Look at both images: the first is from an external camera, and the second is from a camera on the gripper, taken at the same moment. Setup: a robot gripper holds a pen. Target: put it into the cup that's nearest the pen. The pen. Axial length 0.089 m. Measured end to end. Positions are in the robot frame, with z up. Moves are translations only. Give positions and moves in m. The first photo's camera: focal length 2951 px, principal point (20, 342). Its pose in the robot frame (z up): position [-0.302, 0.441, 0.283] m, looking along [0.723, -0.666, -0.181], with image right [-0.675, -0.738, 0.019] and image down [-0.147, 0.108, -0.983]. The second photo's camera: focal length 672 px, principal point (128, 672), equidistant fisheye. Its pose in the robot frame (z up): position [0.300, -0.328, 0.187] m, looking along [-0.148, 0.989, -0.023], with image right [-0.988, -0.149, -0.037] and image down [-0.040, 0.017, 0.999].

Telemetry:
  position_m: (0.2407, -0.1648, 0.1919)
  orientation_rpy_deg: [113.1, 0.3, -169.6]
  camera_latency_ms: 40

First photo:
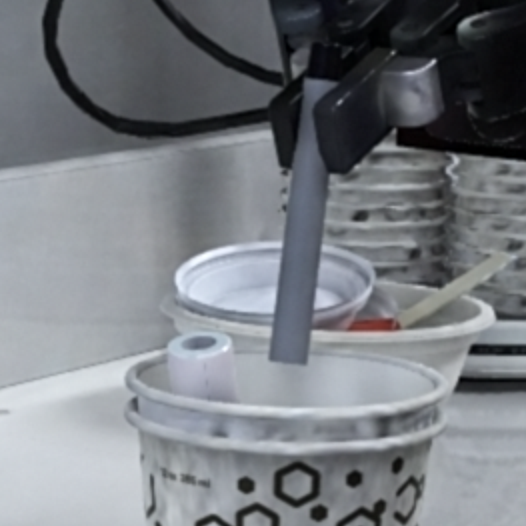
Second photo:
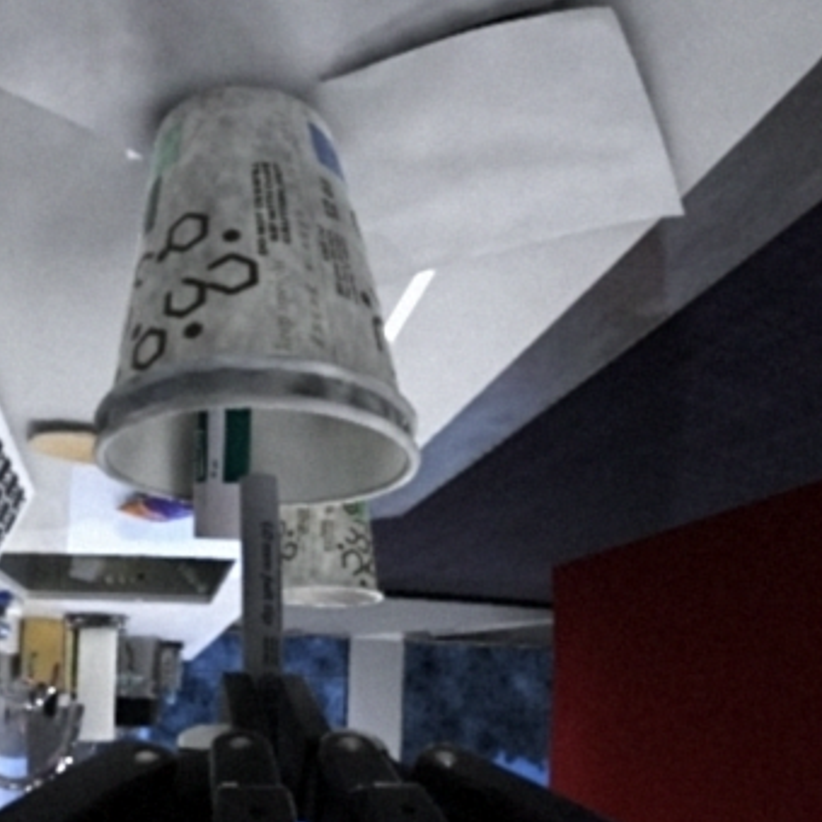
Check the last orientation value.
[113.1, 0.3, -169.6]
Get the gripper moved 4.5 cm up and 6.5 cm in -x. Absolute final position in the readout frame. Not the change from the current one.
(0.1757, -0.1648, 0.2369)
